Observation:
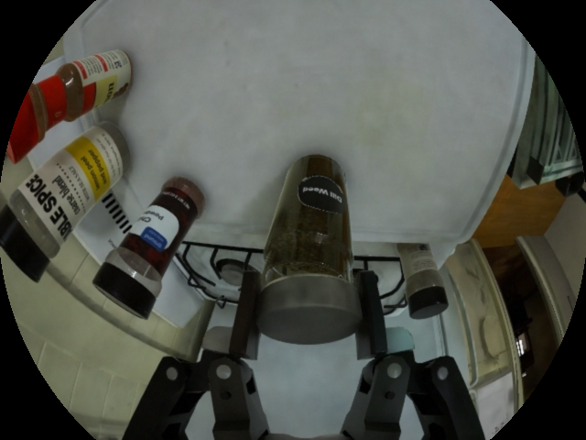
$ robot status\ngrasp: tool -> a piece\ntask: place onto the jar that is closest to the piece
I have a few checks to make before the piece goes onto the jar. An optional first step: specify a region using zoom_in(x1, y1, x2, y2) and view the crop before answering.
zoom_in(250, 180, 420, 350)
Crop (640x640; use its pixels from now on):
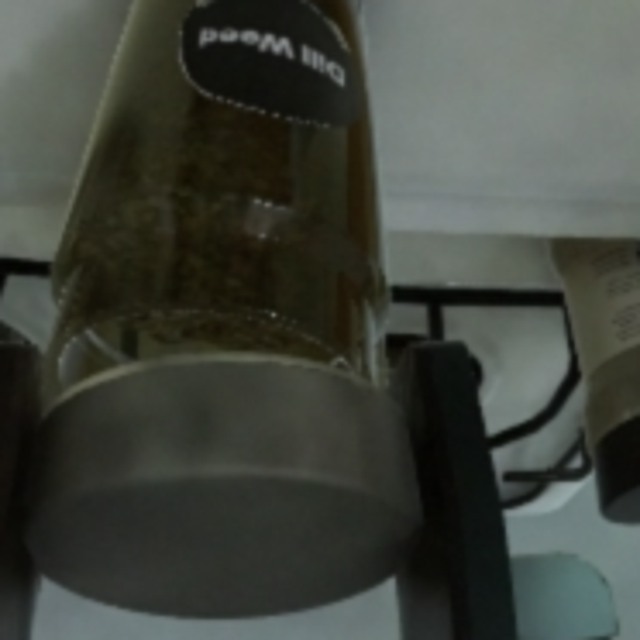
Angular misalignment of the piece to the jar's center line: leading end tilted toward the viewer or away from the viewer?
away
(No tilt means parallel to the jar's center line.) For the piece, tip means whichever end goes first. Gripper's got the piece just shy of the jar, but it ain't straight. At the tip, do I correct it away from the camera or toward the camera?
Toward
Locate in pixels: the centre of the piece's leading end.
(221, 461)
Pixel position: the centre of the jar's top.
(206, 399)
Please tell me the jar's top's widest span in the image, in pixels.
332
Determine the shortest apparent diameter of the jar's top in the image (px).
158
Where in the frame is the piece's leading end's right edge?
(405, 458)
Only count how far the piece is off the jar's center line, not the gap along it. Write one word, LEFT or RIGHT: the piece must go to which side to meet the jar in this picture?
LEFT
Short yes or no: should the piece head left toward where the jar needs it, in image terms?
Yes
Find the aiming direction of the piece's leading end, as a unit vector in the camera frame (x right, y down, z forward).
[0.04, -0.62, 0.79]
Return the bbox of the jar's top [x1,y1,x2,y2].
[43, 303, 374, 465]
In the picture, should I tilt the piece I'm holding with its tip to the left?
No
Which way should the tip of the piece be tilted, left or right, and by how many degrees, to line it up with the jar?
Right, 6 degrees
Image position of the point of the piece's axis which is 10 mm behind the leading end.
(221, 536)
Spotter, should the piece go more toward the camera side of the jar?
Yes
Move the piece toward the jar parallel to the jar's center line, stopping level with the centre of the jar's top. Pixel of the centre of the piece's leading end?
(225, 420)
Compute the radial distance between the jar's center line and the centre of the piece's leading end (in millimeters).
5.8
